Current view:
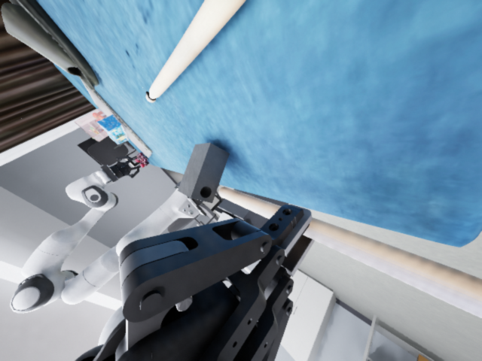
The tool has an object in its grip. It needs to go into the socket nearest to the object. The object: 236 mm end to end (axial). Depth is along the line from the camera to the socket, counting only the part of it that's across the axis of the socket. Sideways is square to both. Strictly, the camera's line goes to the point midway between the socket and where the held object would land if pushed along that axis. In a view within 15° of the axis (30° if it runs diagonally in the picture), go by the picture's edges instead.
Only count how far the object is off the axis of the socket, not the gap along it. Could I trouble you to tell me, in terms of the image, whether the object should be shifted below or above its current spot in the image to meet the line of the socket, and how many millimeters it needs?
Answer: Below, 8.7 mm
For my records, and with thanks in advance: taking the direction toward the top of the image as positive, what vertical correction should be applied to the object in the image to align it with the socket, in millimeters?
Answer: -8.7 mm
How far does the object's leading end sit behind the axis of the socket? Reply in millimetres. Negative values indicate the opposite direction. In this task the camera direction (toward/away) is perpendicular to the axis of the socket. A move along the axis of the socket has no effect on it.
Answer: 19.6
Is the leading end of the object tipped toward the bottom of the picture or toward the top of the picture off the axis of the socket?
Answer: up
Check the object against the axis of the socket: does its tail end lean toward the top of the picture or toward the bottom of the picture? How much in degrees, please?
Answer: down, 2°
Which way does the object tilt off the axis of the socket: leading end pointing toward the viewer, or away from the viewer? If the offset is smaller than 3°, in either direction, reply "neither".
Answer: neither
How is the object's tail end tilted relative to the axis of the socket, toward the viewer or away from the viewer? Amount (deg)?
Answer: 0°
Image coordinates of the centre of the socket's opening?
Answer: (206, 192)
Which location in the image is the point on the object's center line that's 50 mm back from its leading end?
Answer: (245, 200)
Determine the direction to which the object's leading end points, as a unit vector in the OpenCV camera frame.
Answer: [-0.63, -0.16, 0.76]
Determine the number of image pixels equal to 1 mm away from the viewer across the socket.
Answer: 0.7
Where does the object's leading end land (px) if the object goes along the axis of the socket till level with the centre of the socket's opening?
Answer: (219, 190)
